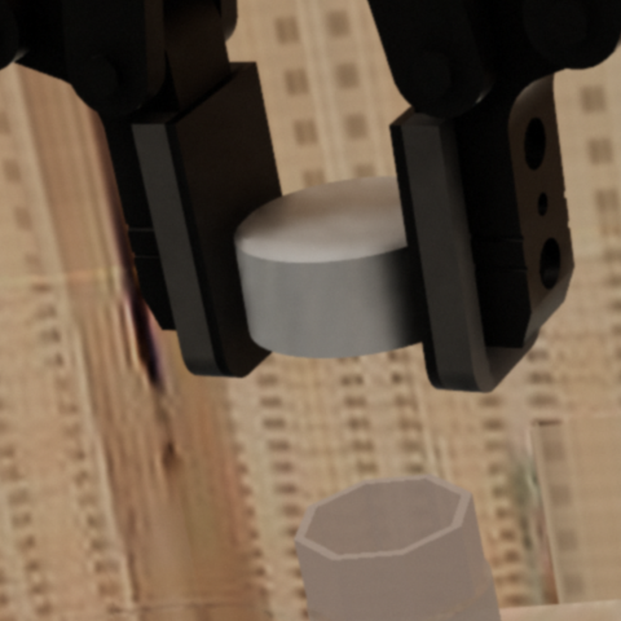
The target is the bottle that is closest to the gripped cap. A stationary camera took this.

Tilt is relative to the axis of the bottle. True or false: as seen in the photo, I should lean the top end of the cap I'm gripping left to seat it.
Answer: True
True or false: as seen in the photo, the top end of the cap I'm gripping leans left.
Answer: False
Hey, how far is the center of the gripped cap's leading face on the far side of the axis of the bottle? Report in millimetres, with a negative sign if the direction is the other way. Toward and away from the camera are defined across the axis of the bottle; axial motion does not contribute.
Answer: -0.1
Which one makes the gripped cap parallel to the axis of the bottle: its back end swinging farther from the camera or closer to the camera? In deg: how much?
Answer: Closer, 2°
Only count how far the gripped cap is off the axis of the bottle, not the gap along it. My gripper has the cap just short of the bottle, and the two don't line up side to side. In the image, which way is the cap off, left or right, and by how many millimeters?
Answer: Right, 2.9 mm
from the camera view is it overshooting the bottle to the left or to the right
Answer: to the right
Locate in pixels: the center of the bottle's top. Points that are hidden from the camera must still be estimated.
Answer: [382, 516]
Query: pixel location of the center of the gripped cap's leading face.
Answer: [363, 313]
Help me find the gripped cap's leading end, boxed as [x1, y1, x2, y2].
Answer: [249, 270, 478, 358]
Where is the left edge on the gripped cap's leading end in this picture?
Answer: [249, 331]
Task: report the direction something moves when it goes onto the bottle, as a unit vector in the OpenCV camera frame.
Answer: [0.21, 0.88, 0.43]
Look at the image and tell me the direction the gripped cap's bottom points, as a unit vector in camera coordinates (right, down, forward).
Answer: [0.16, 0.90, 0.41]
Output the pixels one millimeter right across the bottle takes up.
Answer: 7.4
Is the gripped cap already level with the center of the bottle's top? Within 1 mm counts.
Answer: No
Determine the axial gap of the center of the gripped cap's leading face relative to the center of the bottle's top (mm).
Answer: 29.8 mm
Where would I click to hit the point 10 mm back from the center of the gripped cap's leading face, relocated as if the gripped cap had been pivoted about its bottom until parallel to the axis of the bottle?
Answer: [348, 243]
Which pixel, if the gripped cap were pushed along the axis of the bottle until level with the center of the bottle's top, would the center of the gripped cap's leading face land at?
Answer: [403, 512]
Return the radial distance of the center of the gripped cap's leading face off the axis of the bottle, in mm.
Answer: 2.9 mm
